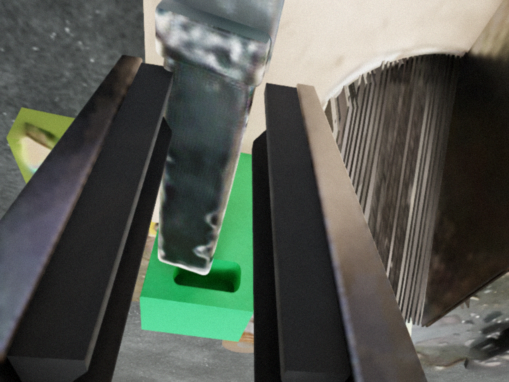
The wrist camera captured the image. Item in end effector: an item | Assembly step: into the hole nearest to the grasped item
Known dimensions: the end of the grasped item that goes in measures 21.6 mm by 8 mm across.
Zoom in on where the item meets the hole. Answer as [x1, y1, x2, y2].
[70, 140, 290, 360]
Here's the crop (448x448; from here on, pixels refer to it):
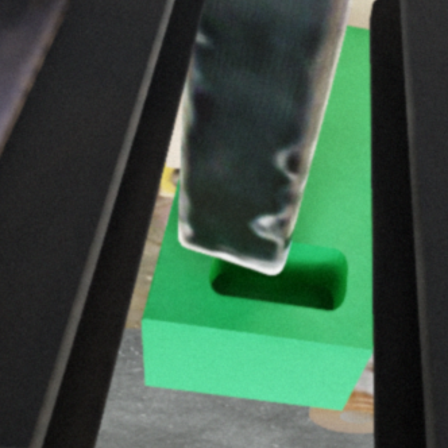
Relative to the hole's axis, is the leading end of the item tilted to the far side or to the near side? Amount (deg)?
Near side, 1.2°
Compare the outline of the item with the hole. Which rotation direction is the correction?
Counterclockwise
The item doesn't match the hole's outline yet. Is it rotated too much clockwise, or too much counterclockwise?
It's rotated too much clockwise.
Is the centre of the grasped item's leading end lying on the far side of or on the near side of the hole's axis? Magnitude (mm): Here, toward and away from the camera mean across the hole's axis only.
Far side, 1.8 mm
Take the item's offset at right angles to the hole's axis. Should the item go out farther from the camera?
No
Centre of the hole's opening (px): (280, 271)
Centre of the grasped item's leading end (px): (233, 249)
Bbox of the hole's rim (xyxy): [209, 233, 347, 310]
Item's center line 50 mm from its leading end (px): (255, 84)
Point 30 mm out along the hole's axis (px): (299, 190)
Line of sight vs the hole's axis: 27.3°
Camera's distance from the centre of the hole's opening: 16.1 cm
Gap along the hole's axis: 2.4 mm
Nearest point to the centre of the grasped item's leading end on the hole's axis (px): (281, 265)
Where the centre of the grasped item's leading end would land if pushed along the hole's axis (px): (233, 255)
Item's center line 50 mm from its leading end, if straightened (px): (255, 89)
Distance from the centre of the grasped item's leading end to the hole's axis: 10.0 mm
